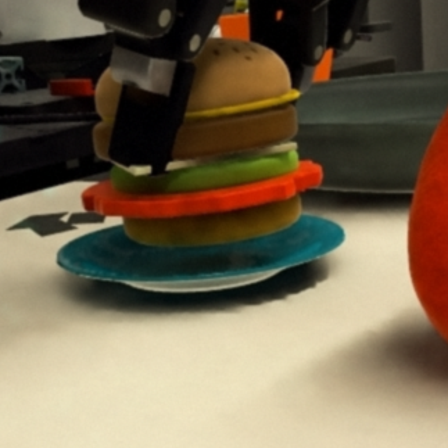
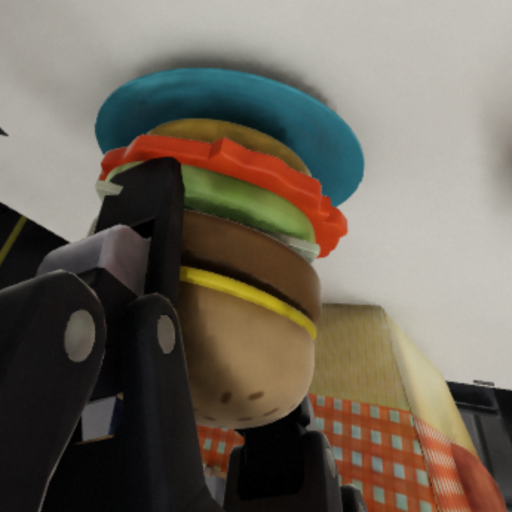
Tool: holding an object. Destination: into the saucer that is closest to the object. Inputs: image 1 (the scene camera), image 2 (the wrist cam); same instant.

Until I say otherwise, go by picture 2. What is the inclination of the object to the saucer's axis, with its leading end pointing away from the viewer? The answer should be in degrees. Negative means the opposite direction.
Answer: -1

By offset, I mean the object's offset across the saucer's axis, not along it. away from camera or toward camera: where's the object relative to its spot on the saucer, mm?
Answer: toward camera, 5.2 mm

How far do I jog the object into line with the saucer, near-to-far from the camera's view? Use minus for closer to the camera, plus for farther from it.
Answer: +5.2 mm
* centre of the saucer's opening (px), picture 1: (199,241)
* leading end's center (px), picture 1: (212,229)
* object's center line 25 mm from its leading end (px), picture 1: (205,158)
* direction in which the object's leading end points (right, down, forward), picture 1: [0.10, 0.98, 0.16]
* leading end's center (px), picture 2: (223,166)
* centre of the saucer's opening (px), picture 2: (223,165)
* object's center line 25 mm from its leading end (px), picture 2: (208,238)
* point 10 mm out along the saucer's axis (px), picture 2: (219,190)
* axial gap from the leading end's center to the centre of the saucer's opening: 3.3 mm
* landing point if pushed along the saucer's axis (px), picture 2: (224,158)
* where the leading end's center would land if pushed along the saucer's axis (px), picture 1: (213,239)

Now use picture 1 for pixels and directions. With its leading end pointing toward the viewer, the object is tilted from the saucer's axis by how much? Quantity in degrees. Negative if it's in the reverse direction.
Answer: 1
